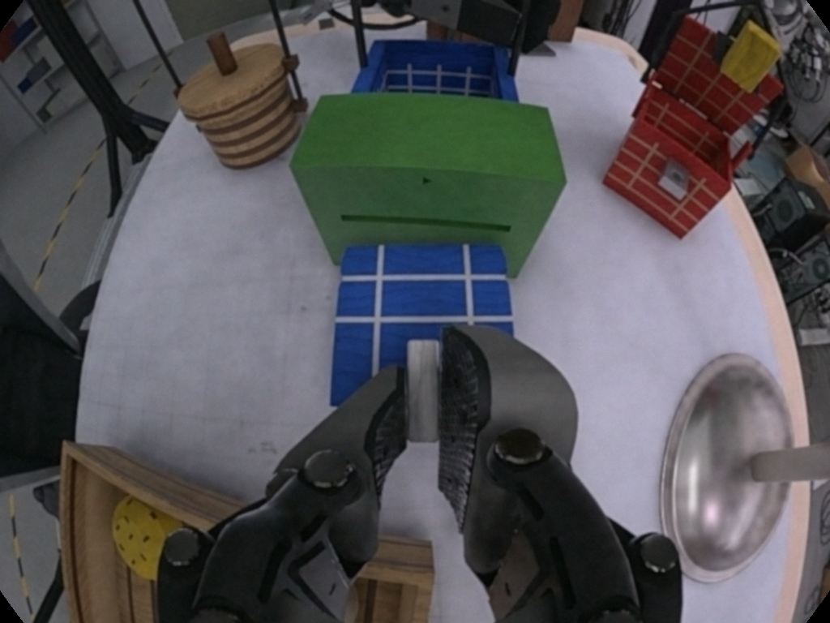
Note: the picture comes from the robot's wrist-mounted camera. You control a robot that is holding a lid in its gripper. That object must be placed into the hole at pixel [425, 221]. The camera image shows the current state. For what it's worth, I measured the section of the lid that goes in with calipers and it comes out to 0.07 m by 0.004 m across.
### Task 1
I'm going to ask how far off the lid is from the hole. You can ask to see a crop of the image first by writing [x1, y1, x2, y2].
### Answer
[230, 160, 560, 490]
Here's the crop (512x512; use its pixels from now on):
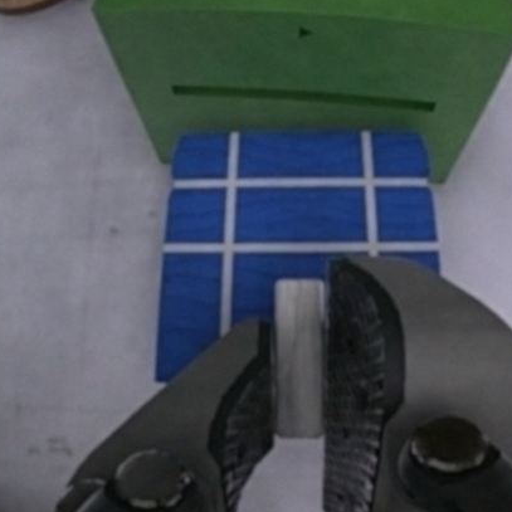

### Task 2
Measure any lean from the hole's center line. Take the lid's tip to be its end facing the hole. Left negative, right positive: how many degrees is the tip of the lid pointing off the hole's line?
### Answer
-5°

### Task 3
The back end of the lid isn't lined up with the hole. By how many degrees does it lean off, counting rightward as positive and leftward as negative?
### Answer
+5°

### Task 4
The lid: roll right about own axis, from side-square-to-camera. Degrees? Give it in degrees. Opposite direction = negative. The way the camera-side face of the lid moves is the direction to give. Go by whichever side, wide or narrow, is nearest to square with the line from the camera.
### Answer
0

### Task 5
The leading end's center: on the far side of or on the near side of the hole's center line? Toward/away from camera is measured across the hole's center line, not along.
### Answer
Far side

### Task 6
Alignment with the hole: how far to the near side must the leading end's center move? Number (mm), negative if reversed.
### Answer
11

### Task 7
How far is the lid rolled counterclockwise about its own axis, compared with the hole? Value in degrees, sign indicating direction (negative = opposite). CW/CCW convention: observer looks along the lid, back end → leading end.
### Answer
1

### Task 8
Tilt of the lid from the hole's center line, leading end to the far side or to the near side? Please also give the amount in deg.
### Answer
0°

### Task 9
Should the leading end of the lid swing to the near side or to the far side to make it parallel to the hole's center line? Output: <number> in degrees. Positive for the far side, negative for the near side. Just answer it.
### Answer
0
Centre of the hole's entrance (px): x=302, y=96
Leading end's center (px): x=300, y=134
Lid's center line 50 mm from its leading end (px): x=300, y=313
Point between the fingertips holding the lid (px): x=298, y=332
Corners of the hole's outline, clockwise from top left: x=170, y=85, x=436, y=102, x=433, y=112, x=174, y=95
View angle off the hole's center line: 54°
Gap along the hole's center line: 5 mm
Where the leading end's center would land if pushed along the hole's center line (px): x=301, y=119
